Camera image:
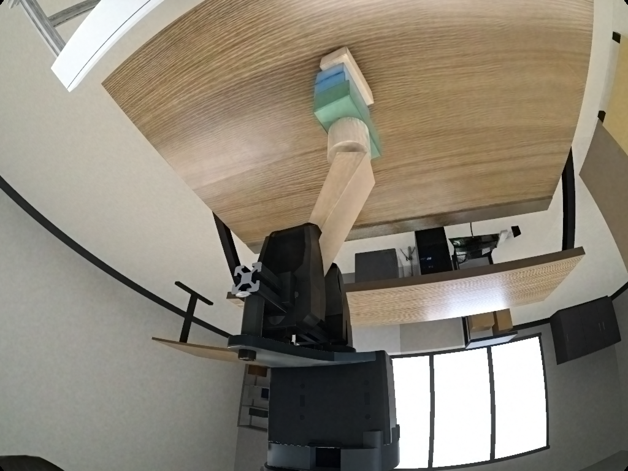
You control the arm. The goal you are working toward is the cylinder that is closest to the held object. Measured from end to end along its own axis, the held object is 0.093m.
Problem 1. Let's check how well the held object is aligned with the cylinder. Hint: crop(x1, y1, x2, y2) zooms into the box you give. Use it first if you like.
crop(260, 120, 450, 310)
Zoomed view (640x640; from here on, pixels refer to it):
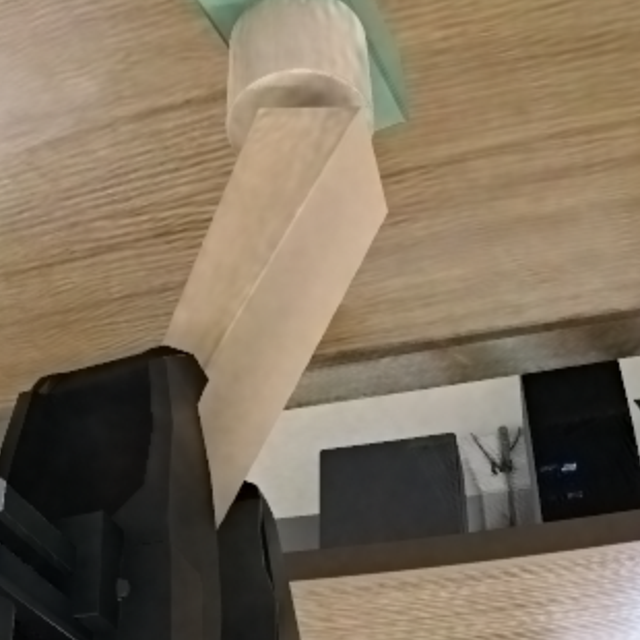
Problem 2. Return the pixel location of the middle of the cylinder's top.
(300, 130)
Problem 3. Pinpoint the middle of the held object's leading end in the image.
(331, 157)
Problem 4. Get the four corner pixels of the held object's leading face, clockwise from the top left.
(268, 101), (363, 105), (389, 211), (303, 203)
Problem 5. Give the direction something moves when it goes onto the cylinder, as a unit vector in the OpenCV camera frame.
[0.08, -0.82, 0.56]
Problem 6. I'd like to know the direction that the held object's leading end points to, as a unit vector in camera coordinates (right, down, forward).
[0.40, -0.82, 0.41]
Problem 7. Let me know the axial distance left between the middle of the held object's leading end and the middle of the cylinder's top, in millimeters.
7 mm
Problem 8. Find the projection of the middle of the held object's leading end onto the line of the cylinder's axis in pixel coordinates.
(300, 153)
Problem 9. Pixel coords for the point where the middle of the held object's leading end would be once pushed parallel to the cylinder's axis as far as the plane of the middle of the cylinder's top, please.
(329, 133)
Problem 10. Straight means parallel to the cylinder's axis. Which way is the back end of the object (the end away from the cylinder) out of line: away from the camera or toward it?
Away from the camera
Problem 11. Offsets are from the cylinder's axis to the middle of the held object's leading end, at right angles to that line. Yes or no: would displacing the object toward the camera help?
Yes
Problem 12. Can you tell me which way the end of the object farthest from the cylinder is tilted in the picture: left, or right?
Left
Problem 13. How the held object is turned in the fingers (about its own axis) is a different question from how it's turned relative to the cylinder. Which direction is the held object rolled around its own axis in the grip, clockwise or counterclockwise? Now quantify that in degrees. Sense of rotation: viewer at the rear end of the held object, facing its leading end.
Clockwise, 3°
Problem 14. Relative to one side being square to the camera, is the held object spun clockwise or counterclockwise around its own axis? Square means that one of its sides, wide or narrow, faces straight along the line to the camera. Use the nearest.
Counterclockwise
